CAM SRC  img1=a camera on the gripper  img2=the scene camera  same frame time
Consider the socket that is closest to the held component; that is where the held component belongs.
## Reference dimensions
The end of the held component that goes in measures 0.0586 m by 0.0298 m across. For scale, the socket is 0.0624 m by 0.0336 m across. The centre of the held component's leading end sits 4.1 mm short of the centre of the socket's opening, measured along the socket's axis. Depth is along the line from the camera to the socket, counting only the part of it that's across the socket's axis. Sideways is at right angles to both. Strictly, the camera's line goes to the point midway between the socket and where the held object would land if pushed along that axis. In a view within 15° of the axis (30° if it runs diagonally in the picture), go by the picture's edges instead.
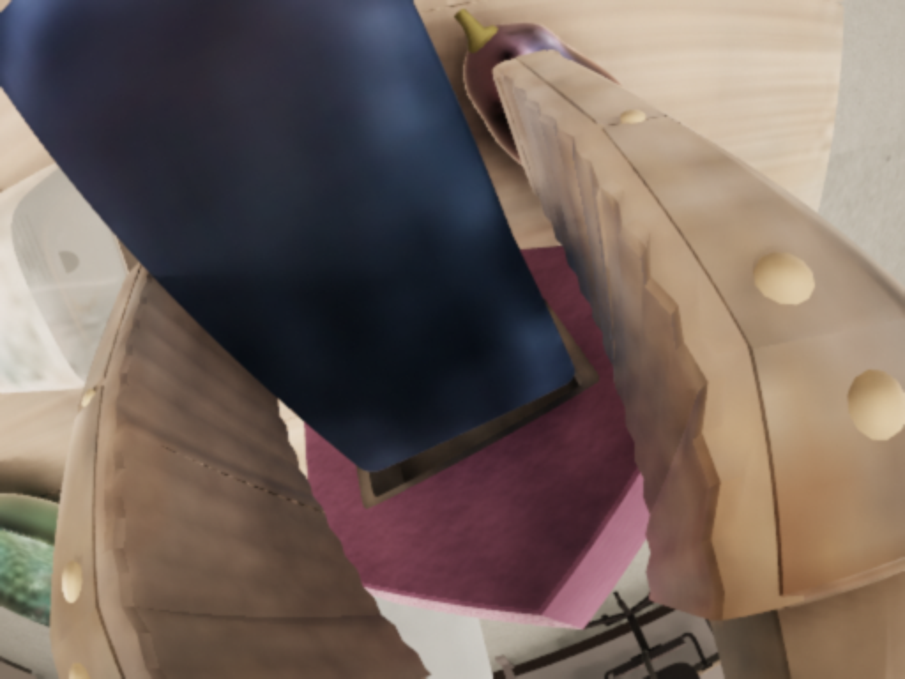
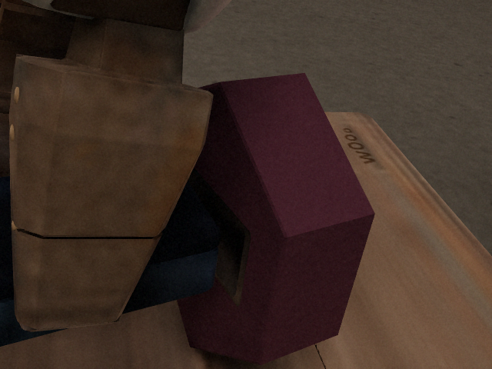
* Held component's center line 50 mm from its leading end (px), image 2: [69, 240]
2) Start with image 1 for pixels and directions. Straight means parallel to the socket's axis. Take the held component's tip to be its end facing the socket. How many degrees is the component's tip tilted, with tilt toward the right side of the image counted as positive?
-4.2°
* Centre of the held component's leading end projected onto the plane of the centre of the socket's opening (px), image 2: [201, 214]
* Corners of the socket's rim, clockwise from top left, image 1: [358, 408], [533, 304], [585, 382], [373, 498]
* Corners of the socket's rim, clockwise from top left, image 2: [174, 149], [245, 232], [234, 299], [170, 211]
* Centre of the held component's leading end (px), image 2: [192, 217]
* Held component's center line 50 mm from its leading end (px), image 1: [358, 244]
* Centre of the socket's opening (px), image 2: [203, 220]
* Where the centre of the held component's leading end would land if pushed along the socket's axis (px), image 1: [465, 398]
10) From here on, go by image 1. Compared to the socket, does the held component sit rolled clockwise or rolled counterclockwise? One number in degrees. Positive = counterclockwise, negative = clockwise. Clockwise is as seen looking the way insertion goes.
-2.3
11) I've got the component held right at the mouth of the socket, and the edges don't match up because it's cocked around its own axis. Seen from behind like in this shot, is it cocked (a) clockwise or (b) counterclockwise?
a
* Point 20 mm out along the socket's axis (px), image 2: [158, 231]
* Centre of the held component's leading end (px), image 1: [458, 390]
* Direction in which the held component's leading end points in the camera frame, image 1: [0.40, 0.64, 0.65]
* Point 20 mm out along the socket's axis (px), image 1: [420, 355]
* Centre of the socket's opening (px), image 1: [457, 398]
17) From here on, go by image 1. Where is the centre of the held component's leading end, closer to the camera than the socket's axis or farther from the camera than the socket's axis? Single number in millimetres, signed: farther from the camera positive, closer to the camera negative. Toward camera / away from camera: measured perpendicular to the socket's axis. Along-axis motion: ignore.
-2
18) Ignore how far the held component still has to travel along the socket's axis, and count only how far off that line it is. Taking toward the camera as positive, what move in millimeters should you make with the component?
-2 mm
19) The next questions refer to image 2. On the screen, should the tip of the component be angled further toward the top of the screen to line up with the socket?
Yes
